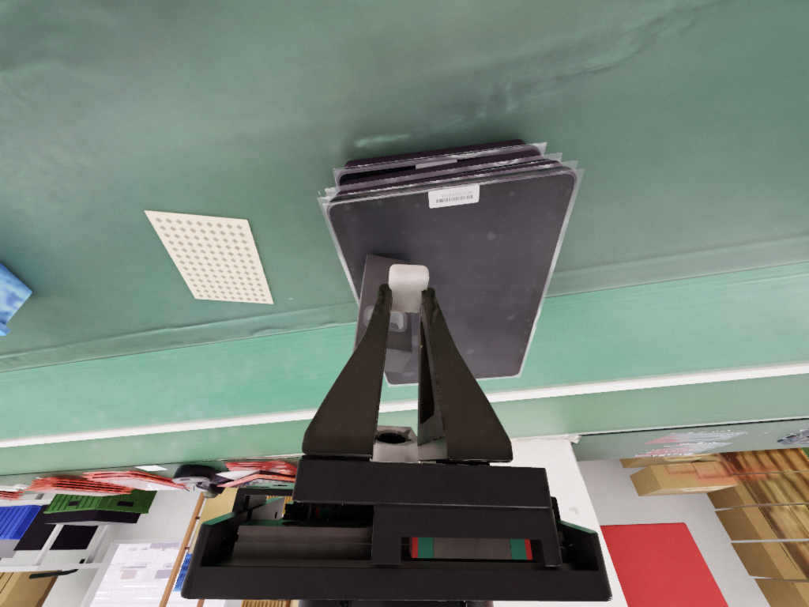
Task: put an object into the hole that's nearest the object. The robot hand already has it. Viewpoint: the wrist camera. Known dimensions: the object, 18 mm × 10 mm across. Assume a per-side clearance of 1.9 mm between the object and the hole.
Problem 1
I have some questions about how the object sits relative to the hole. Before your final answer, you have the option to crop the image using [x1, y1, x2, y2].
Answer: [270, 240, 450, 420]
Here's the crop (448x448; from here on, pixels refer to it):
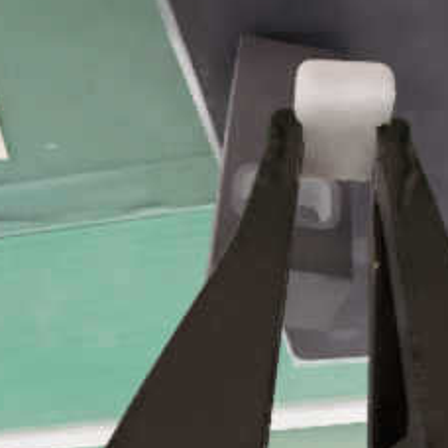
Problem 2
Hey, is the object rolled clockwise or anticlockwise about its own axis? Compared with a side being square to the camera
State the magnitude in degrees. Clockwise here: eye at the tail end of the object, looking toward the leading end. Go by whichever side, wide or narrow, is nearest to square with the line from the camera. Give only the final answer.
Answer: 8° anticlockwise
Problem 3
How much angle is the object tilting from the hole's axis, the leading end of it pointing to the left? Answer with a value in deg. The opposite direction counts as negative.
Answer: -8
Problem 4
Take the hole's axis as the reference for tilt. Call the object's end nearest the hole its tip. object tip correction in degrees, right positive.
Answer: -8
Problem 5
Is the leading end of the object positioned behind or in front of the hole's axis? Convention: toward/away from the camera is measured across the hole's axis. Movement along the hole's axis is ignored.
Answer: In front
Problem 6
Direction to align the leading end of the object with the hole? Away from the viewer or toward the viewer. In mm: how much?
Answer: 10.7 mm away
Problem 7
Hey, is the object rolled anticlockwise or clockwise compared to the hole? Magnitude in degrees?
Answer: 2° anticlockwise
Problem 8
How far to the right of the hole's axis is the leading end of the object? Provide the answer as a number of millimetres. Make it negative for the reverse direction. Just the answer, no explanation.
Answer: 7.8
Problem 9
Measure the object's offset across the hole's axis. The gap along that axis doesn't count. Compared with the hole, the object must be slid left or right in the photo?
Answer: Left
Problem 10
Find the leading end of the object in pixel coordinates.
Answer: x=333, y=166
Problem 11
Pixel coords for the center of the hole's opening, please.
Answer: x=287, y=195
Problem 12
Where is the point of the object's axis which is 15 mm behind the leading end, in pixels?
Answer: x=341, y=115
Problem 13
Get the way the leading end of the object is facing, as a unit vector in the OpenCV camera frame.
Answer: [-0.10, 0.66, 0.75]
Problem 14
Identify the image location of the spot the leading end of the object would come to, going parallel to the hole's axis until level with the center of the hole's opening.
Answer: x=306, y=240
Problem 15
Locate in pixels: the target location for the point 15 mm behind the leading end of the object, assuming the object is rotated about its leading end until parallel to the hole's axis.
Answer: x=352, y=117
